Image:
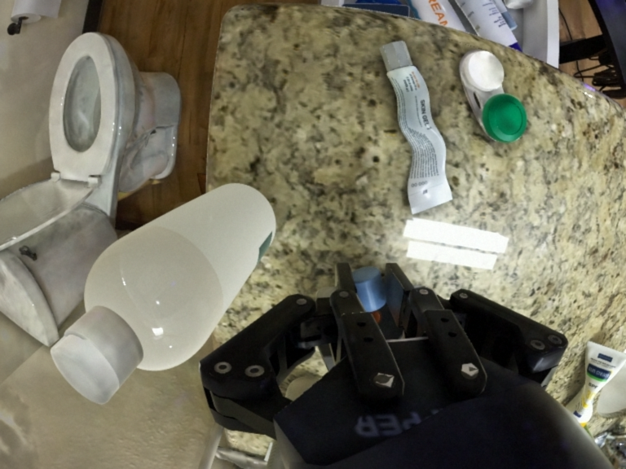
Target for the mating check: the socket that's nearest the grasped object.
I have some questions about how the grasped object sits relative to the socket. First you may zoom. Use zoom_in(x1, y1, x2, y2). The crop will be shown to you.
zoom_in(330, 260, 430, 360)
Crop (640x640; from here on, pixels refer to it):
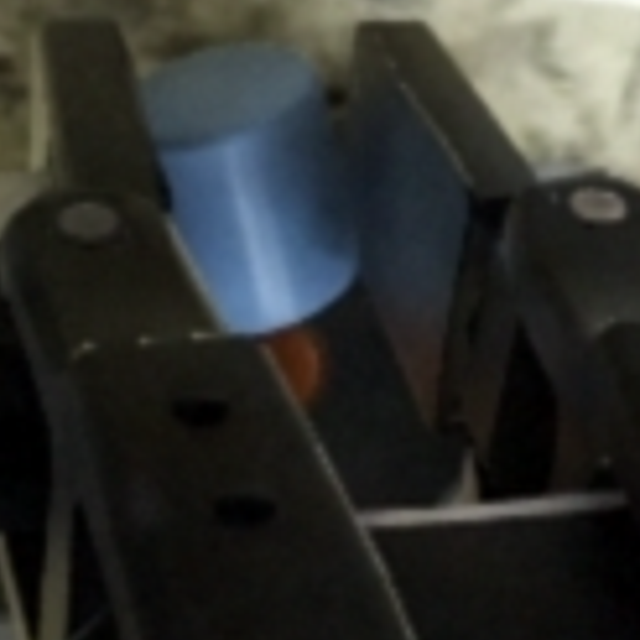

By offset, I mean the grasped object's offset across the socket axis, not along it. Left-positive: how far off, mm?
-7 mm

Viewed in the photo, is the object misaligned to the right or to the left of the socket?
Right

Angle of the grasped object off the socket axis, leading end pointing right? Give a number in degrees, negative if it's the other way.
0

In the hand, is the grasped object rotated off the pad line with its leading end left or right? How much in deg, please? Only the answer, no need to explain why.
17° right

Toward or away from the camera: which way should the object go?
Toward the camera
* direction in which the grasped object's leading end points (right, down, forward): [0.29, 0.92, 0.24]
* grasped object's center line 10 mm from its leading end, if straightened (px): x=234, y=186
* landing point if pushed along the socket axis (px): x=274, y=350
